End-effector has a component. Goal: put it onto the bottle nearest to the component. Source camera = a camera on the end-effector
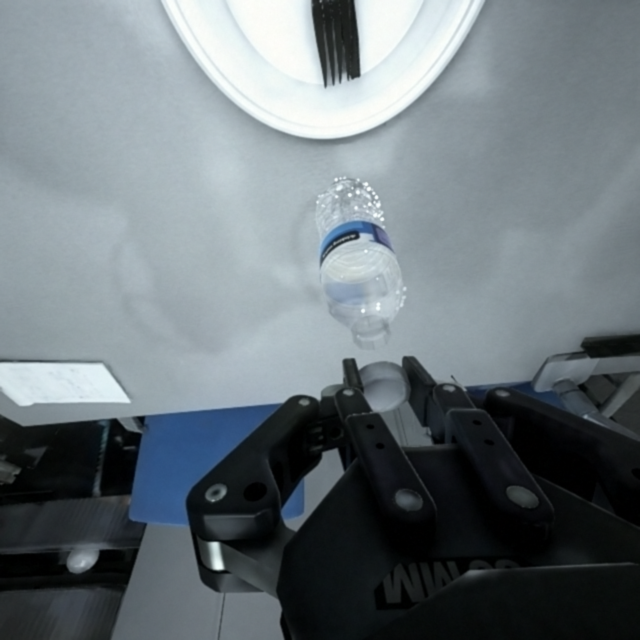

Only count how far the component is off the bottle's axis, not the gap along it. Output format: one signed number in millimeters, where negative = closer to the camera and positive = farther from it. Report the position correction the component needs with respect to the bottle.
2.6

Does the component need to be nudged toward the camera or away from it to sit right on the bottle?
Away from it

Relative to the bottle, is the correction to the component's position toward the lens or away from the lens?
Away from the lens

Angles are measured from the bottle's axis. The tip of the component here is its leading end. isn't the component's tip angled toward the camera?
no

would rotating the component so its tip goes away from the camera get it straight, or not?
no
